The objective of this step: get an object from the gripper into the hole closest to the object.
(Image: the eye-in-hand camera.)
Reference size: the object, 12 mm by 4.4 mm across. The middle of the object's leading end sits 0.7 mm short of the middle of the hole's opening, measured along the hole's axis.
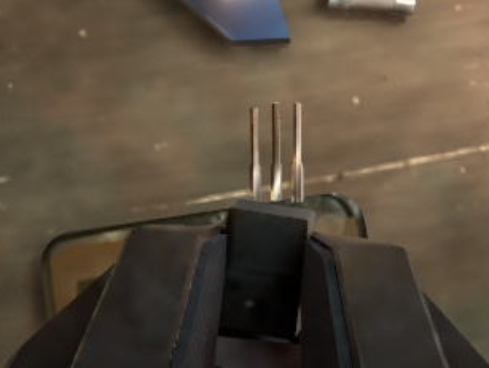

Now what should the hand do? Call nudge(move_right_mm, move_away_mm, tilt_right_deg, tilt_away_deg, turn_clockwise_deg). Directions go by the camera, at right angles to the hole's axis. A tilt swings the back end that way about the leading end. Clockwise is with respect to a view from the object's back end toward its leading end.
nudge(-0.2, -0.2, 0, 0, -13)
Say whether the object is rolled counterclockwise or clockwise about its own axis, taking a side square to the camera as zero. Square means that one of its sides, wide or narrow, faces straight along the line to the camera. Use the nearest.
Clockwise
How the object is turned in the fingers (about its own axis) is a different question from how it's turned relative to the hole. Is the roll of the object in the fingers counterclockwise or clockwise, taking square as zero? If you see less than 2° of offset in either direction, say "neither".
Clockwise
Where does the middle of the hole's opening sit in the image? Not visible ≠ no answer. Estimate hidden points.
(255, 331)
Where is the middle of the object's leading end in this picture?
(257, 326)
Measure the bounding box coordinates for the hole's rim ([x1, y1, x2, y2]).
[207, 319, 301, 344]
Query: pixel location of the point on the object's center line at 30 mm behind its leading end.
(274, 113)
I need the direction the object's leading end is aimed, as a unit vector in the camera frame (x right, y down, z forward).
[-0.07, 0.98, 0.20]
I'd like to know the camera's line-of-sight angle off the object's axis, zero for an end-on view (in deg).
64.2°
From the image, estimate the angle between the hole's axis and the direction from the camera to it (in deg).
63.7°
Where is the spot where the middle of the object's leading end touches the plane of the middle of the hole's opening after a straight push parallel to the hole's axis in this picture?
(257, 330)
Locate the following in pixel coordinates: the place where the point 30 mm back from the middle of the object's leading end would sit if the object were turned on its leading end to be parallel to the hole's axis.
(273, 113)
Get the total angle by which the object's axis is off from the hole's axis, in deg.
0.4°
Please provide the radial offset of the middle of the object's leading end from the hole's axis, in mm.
0.3 mm
